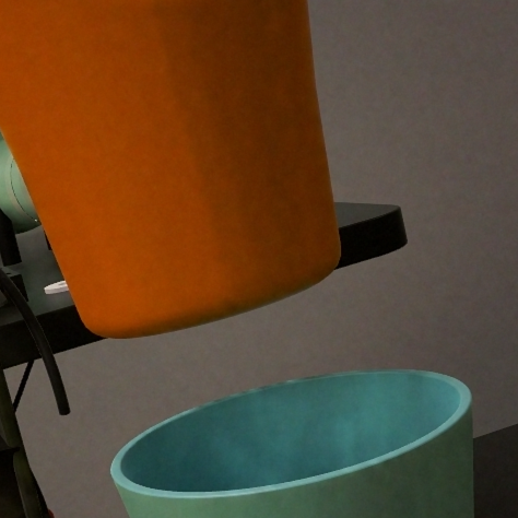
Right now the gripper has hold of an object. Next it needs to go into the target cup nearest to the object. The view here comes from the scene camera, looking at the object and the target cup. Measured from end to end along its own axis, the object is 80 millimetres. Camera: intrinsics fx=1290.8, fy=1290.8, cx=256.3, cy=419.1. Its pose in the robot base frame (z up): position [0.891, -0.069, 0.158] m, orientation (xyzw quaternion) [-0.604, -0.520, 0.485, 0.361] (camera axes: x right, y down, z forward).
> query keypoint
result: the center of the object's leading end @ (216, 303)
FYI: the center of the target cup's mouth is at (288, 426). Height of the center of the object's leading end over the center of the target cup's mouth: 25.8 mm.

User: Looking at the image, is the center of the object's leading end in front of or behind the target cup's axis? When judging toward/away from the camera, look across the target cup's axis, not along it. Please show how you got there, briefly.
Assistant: Lower end at (216, 303), target cup at (288, 426)
Gap along the axis ≈ 25.8 mm
Pushed straight in, it lands at (241, 411)
Its miss has a component of 24.5 px away from the viewer
Scale that way ≈ 1.21 px/mm
Offset = 24.5 / 1.21 = 20.2 mm
Answer: Behind
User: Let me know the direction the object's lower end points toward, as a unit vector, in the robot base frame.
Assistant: [0.03, 0.05, -1.00]
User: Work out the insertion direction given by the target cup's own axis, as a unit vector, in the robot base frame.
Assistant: [0.00, 0.00, -1.00]
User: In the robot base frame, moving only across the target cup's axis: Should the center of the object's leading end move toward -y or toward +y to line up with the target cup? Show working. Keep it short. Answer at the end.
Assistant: Move to the right ≈ 9.6 mm, along [-0.06, 1.00, 0.00]
Move away from the viewer ≈ -20.3 mm, along [-1.00, -0.06, 0.00]
y: 9.6 × 1.0 + -20.3 × -0.06 = 10.8 mm
Answer: +y
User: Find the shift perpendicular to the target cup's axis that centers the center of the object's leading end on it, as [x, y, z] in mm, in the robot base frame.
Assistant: [19.7, 10.9, 0.0]
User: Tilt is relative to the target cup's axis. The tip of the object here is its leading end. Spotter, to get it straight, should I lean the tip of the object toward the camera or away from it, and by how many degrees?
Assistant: Away from the camera, 2°
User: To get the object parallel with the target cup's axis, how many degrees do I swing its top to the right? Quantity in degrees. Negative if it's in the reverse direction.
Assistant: 3
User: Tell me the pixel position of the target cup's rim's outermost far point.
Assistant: (277, 385)
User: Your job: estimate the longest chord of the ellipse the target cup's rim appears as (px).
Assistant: 346 px
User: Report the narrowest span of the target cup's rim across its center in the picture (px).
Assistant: 97 px
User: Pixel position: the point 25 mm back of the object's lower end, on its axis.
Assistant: (186, 195)
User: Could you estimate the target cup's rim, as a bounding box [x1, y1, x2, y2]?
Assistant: [121, 372, 460, 490]
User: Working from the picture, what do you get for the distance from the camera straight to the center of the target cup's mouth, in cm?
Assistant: 27.8 cm
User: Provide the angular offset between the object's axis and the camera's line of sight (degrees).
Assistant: 82 degrees
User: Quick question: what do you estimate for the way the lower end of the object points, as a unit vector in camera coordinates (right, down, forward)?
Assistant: [0.26, 0.94, 0.24]
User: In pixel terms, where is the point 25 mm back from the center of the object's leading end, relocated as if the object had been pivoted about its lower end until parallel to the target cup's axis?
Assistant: (192, 194)
